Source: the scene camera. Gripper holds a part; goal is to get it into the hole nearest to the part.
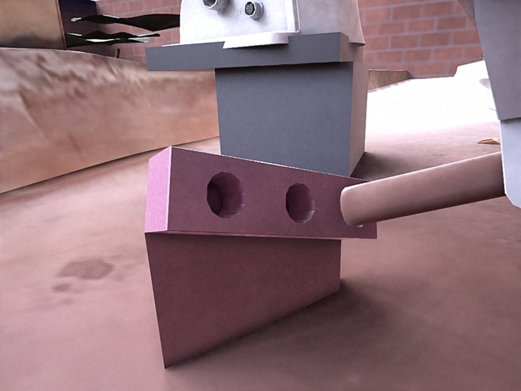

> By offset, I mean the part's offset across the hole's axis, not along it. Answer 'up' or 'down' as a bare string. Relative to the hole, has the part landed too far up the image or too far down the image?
down

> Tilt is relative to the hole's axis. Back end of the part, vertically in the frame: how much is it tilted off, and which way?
2°, up

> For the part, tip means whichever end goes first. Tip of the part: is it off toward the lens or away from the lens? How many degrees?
Toward the lens, 17°

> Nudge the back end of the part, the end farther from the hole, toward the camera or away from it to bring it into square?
Toward the camera
